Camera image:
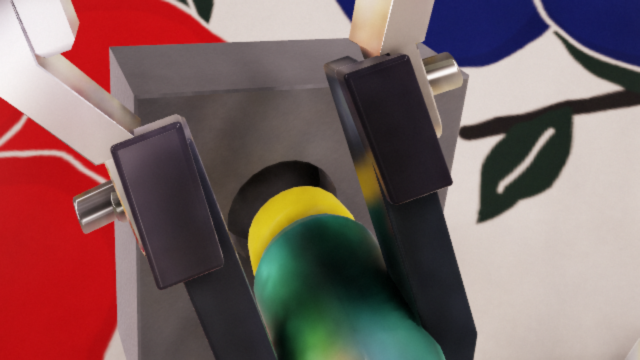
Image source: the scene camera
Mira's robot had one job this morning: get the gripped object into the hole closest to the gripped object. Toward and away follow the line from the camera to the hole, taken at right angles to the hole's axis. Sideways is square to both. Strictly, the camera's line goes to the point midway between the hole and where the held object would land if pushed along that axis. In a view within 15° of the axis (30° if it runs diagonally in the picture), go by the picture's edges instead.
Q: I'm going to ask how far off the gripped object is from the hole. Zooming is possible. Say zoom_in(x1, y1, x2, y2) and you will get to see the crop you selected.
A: zoom_in(110, 40, 430, 360)
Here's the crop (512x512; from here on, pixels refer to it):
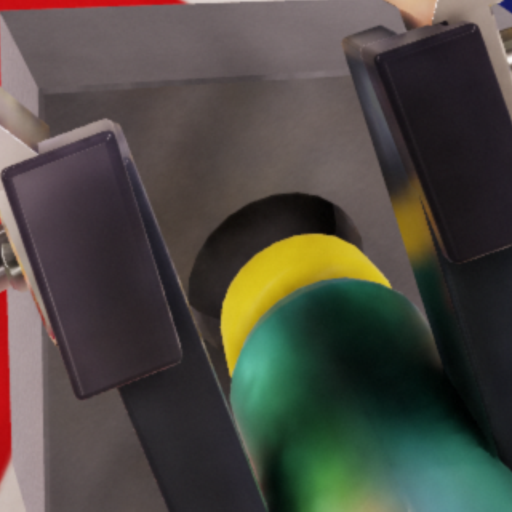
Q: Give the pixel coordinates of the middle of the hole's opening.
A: (278, 278)
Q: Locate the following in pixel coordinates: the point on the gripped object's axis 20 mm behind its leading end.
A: (346, 385)
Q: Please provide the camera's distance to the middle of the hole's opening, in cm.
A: 19.0 cm
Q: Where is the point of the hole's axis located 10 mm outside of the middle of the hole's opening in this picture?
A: (302, 314)
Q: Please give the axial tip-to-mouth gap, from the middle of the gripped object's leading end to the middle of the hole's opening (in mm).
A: 8 mm
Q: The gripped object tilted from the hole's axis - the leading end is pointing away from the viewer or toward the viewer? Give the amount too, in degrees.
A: toward, 3.7°
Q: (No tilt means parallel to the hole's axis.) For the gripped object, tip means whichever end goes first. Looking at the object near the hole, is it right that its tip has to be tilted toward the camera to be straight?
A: No
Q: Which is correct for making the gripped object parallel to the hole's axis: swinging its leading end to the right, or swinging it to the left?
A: left
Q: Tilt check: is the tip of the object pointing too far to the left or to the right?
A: right
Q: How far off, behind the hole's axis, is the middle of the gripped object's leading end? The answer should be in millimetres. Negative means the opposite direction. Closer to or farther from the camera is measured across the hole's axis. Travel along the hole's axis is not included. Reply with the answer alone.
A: -2
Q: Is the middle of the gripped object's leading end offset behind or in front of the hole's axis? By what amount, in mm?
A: in front, 2 mm
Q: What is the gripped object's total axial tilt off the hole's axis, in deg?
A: 4.7°
